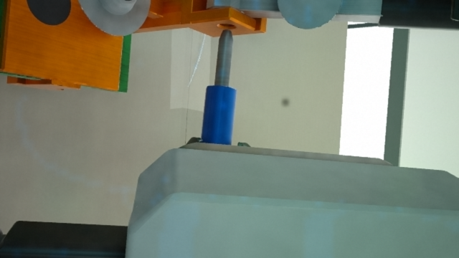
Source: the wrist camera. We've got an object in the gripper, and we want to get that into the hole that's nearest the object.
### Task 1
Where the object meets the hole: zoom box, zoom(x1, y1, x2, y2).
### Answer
zoom(180, 20, 280, 120)
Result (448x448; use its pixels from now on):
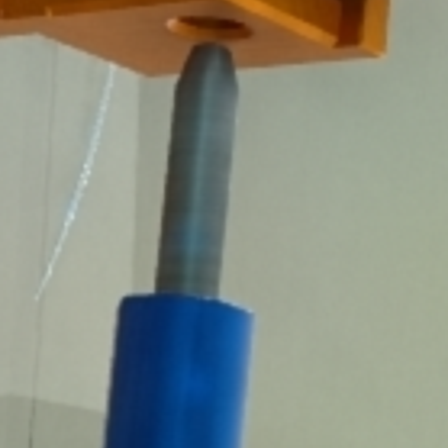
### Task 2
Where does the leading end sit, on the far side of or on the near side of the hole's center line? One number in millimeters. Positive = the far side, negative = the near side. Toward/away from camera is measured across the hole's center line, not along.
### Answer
0
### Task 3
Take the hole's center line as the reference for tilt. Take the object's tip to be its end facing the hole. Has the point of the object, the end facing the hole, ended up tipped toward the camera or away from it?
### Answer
Away from it
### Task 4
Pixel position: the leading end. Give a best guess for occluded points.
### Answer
(211,48)
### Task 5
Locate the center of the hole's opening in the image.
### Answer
(211,27)
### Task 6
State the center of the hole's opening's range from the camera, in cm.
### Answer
18.4 cm
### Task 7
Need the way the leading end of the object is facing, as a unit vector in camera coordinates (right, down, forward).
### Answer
[0.10, -0.99, 0.11]
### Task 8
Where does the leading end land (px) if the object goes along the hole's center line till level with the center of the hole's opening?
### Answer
(213,28)
